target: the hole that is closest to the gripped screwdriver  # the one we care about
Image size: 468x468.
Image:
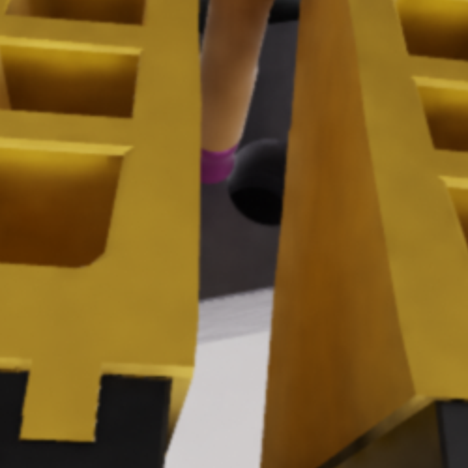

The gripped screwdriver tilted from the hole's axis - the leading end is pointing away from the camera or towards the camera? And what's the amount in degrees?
Towards, 13°
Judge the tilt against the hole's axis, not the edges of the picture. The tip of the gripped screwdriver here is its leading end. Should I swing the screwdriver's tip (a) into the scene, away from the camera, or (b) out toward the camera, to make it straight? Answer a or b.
a
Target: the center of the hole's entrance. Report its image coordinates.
(271, 181)
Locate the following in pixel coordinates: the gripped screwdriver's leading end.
(208, 162)
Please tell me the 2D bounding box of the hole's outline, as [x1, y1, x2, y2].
[226, 138, 315, 225]
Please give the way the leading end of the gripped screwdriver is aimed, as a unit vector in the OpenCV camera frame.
[-0.13, 0.63, 0.77]
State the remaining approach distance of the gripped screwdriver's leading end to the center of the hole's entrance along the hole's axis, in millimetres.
1.6 mm
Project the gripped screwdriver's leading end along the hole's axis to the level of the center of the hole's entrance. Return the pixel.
(207, 165)
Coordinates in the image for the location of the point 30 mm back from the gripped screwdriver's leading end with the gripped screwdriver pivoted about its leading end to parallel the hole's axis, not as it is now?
(221, 89)
